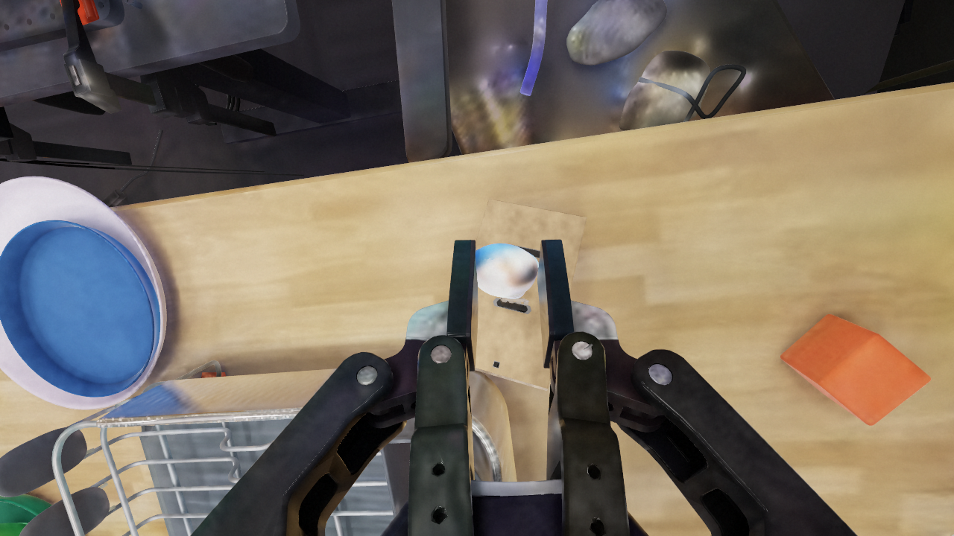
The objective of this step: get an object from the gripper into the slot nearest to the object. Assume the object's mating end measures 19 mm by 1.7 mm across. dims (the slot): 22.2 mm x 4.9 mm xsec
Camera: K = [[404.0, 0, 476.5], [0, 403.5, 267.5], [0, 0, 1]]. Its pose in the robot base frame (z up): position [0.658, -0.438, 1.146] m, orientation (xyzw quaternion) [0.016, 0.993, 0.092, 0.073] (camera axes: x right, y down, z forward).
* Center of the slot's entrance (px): (512, 305)
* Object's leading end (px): (515, 302)
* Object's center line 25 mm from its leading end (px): (513, 298)
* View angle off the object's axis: 6°
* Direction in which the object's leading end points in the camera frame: [0.12, 0.18, 0.98]
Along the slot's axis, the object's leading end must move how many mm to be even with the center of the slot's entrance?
Unclear from nearly end-on: roughly 0 to 27 mm. A look from the side would help.
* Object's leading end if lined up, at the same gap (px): (511, 302)
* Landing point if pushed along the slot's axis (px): (515, 305)
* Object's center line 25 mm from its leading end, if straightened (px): (512, 292)
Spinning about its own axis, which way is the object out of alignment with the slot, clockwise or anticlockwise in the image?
It's out anticlockwise.
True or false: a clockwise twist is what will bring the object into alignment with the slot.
True
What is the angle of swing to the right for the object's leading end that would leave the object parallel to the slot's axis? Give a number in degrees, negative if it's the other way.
+2
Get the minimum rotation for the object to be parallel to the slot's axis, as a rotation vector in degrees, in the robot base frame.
[8, 2, 1]
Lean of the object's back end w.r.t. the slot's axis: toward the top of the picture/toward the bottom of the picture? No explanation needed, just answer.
Down
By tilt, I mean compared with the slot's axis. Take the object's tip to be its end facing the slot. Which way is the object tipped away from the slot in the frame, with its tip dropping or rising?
rising
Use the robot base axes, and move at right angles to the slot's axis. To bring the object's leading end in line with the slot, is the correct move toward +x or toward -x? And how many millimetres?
2.7 mm +x
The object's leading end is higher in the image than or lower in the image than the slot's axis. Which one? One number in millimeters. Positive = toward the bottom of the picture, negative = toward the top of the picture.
-0.2
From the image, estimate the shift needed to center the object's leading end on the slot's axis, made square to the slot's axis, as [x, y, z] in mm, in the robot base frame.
[2.7, 0.3, 0.1]
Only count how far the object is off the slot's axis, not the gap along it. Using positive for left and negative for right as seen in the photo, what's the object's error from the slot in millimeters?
-2.7 mm
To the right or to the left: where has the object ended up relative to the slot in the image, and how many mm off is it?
To the right, 2.7 mm
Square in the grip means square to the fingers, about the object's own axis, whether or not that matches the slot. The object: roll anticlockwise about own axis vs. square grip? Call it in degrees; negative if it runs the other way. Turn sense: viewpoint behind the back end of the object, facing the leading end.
-8
